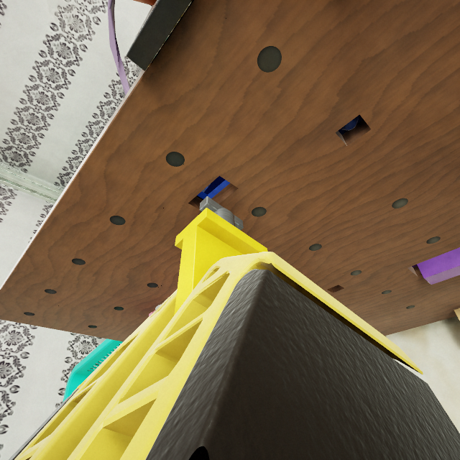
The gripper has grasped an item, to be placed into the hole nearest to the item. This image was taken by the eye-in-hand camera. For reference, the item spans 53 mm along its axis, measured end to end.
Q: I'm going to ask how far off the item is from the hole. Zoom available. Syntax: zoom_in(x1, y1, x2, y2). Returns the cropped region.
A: zoom_in(110, 120, 300, 310)
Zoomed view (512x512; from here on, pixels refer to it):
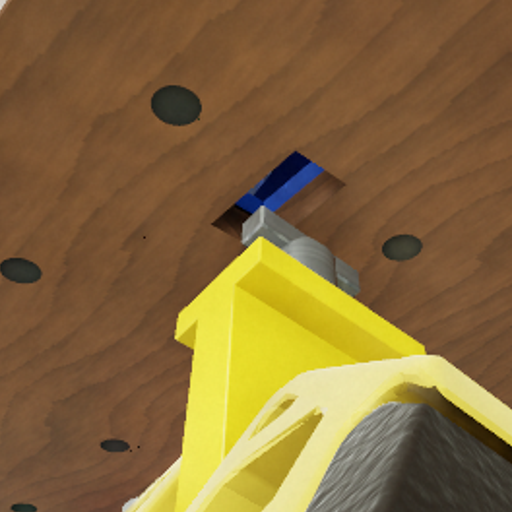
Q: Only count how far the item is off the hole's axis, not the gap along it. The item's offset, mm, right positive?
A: 3.1 mm
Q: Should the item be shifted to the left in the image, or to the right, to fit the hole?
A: It should be shifted to the left.
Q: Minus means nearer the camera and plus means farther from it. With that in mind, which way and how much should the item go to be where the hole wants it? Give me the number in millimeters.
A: +4.1 mm
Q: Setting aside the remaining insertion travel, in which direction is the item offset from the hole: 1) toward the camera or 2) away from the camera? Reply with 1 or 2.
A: 1
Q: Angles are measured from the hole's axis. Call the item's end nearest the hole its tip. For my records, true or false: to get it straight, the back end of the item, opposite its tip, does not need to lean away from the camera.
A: False
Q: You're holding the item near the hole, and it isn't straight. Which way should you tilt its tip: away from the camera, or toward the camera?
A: toward
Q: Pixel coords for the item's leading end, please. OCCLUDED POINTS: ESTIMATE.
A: [302, 248]
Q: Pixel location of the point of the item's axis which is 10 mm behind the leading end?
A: [303, 301]
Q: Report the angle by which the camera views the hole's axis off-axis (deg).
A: 46
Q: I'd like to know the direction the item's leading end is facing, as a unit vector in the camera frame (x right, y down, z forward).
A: [-0.04, -0.66, 0.75]
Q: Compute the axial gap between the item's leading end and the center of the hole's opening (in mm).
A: 11.7
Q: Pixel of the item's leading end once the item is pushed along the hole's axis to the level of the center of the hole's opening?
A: [299, 182]
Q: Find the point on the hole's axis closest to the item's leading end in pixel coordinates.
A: [278, 270]
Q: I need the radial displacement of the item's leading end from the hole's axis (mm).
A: 5.1
